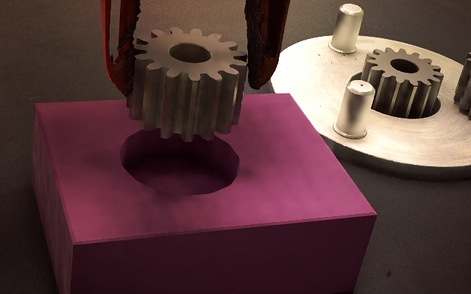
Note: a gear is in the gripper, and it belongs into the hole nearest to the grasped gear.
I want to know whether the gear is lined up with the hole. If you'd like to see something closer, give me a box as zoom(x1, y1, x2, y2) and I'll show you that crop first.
zoom(70, 0, 320, 250)
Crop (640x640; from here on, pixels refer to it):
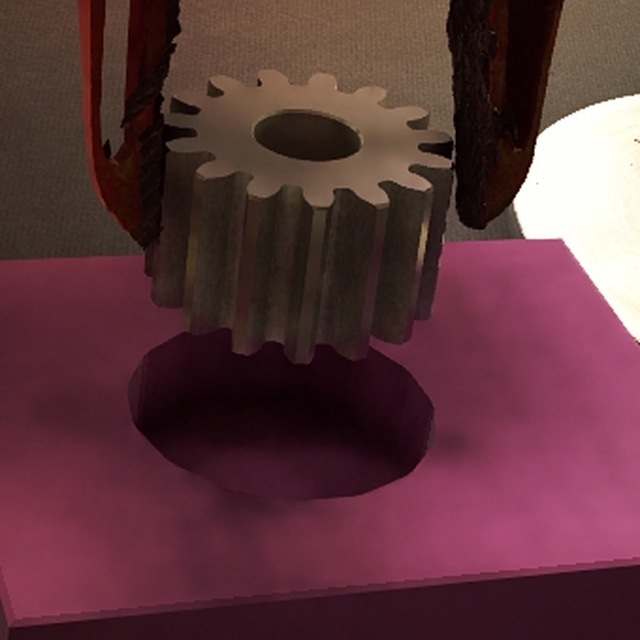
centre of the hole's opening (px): (283, 405)
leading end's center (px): (289, 286)
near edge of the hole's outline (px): (270, 498)
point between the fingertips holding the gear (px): (303, 232)
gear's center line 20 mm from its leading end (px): (304, 165)
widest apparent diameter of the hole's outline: 311 px
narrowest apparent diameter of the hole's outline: 175 px
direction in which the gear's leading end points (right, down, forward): [-0.13, 0.83, 0.53]
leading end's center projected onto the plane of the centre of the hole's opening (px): (273, 397)

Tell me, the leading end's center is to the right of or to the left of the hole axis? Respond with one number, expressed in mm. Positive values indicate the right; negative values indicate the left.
-1.6

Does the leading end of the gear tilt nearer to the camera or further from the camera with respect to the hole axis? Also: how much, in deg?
nearer, 1 degree

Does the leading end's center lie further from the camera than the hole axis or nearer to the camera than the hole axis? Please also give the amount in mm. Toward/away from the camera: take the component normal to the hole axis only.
further, 1.7 mm

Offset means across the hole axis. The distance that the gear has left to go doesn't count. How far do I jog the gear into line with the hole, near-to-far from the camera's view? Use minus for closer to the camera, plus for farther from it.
-1.7 mm

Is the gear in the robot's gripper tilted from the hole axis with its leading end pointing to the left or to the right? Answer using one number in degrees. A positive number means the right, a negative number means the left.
1
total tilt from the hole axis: 1 degree
